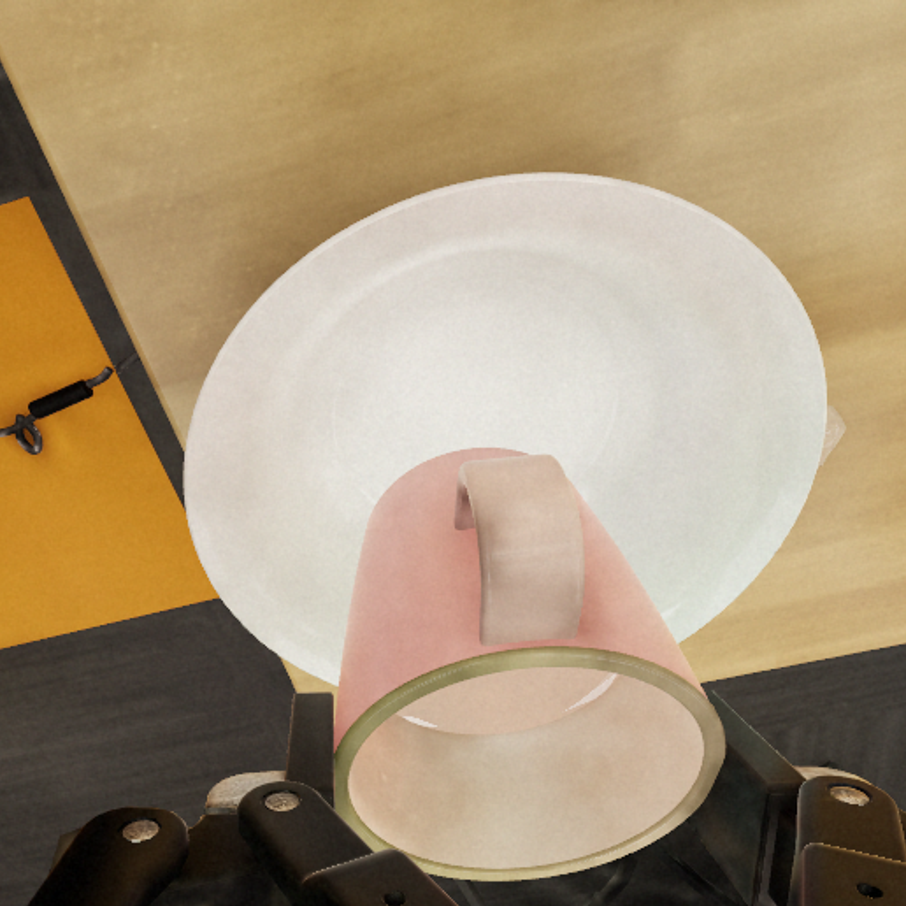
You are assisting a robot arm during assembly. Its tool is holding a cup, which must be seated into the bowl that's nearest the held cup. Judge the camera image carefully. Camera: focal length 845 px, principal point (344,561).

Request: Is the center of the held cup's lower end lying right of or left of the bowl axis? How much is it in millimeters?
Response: Left, 7.6 mm

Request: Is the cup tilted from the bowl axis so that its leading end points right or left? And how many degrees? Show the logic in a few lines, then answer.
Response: Leading end at (473,534)
50 mm back along its center line: (508,709)
If it were straight, that would be at (513,704)
The difference has a component of 6.2 px left
At about 5.52 px/mm, that's 6.2 / 5.52 = 1.1 mm
Its tail end leans asin(1.1 / 50) = 1° that way, so its leading end points right
Answer: Right, 1°

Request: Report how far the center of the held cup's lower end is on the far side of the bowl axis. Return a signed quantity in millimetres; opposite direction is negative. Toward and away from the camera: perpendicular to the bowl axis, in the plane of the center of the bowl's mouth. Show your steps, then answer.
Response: Leading end at (473,534), bowl at (499,505)
Gap along the axis ≈ 22.1 mm
Pushed straight in, it lands at (460,479)
Its miss has a component of 35.8 px closer to the camera
Scale that way ≈ 3.18 px/mm
Offset = 35.8 / 3.18 = 11.3 mm
Answer: -11.3
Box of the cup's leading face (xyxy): [365, 443, 583, 611]
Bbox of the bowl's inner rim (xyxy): [196, 190, 816, 703]
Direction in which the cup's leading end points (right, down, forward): [-0.02, -0.66, 0.75]
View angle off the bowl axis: 38°
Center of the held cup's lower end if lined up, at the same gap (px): (515,561)
